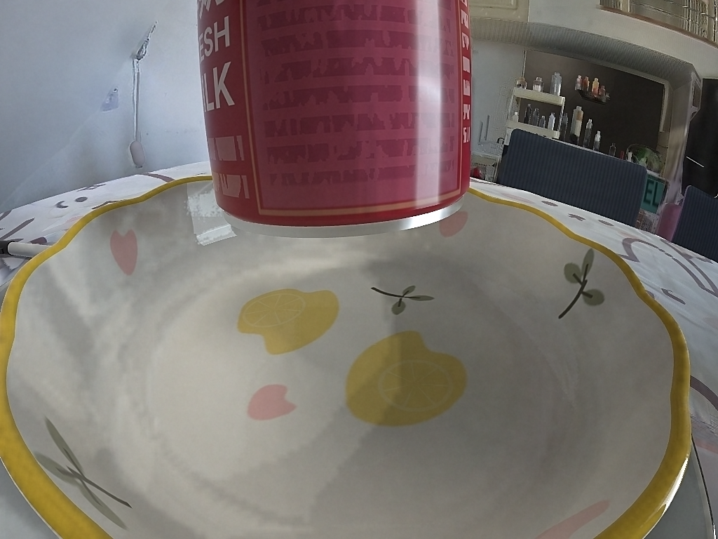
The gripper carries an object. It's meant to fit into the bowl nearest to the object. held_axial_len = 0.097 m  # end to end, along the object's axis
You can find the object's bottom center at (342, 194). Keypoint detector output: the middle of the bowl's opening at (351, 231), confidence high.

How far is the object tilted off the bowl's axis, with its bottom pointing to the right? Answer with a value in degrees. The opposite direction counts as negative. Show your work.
Bottom at (342, 194)
30 mm back along its center line: (336, 79)
If it were straight, that would be at (352, 79)
The difference has a component of 16.0 px to the left
At about 4.1 px/mm, that's 16.0 / 4.1 = 3.9 mm
Its top leans asin(3.9 / 30) = 7° that way, so its bottom points to the right
=> 7
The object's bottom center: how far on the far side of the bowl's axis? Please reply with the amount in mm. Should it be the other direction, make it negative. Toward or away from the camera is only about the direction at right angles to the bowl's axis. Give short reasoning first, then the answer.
Bottom at (342, 194), bowl at (351, 231)
Gap along the axis ≈ 4.7 mm
Pushed straight in, it lands at (341, 211)
Its miss has a component of 18.9 px further from the camera
Scale that way ≈ 1.29 px/mm
Offset = 18.9 / 1.29 = 14.7 mm
=> 14.7
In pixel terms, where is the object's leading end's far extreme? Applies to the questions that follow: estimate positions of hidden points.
(346, 172)
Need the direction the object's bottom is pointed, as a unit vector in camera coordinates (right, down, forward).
[0.04, 0.89, 0.45]
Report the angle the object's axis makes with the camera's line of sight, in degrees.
76
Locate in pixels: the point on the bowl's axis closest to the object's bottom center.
(353, 211)
